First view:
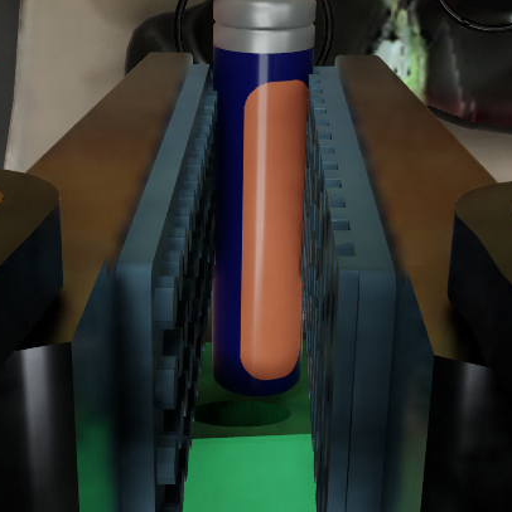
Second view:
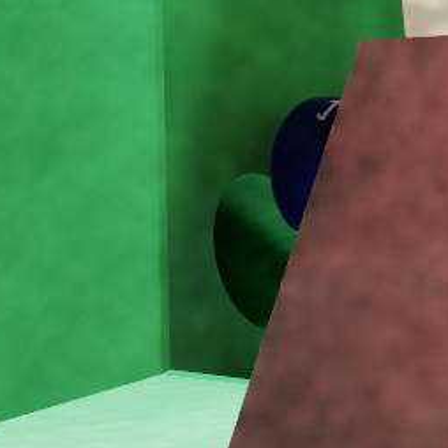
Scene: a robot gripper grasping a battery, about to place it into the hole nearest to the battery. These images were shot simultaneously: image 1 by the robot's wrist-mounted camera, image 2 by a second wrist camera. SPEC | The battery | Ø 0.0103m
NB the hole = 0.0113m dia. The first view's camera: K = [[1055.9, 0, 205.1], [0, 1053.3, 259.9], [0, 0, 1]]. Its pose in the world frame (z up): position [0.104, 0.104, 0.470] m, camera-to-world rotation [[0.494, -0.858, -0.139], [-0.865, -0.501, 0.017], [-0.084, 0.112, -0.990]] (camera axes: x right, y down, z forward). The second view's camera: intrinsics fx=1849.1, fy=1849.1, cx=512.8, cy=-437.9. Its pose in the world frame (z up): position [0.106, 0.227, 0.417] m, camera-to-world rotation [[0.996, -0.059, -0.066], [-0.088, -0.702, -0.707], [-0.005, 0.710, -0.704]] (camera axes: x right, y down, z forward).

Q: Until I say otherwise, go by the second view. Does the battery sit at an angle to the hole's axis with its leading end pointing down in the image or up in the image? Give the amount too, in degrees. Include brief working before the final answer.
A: Leading end at x=311, y=166
10 mm back along its center line: x=411, y=166
If it were straight, that would be at x=414, y=130
The difference has a component of 32.9 px down in the image
At about 13.92 px/mm, that's 32.9 / 13.92 = 2.4 mm
Its rear end leans asin(2.4 / 10) = 14° that way, so its leading end points up in the image
Final answer: up, 14°
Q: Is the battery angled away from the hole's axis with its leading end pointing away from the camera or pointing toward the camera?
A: away
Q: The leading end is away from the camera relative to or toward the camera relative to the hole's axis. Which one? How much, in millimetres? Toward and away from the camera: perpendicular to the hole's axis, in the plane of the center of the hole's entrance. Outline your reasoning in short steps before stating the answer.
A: The second view: leading end at x=311, y=166, hole at x=264, y=250
The first view: leading end at x=256, y=377, hole at x=239, y=413
Let g be the gap along the axis, d the offset away from the second view's camera, and s the offset downward in the second view
s ≈ -4.7 mm
In the second view it looks 5.0 mm out along the axis: 0.78 g + 0.62 d + 0.01 s = 5.0
In the first view it looks 2.0 mm across the axis (right is positive): 0.87 d + 0.49 s = 2.0
Solving: g = 2.5 mm, d = 4.9 mm
Final answer: away, 4.9 mm
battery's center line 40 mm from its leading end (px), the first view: x=263, y=29
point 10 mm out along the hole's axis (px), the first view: x=239, y=323
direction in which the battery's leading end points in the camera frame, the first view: [0.00, 0.93, 0.37]
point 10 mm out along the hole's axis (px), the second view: x=369, y=216
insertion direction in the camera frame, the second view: [-0.82, 0.40, 0.41]
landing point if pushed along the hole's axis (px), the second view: x=286, y=175
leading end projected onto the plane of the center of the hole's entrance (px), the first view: x=256, y=398
